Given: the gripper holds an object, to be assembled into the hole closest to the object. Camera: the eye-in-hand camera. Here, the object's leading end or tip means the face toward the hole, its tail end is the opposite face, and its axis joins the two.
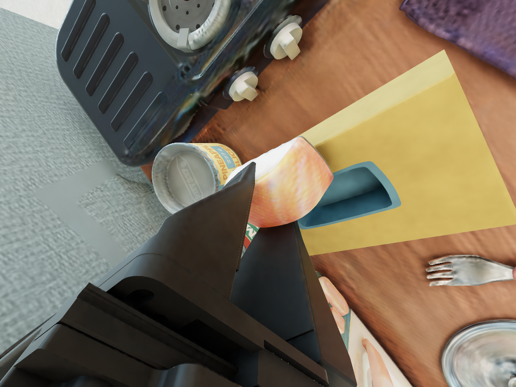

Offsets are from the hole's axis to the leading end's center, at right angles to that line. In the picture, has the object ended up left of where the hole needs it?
Yes
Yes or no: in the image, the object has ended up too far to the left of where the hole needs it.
Yes
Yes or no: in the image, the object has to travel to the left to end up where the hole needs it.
No
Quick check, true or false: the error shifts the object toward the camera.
True
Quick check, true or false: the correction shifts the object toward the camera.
False
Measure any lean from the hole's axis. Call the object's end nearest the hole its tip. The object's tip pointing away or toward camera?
toward
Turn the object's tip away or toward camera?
away
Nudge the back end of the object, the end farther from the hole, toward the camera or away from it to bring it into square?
Toward the camera
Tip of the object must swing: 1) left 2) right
1
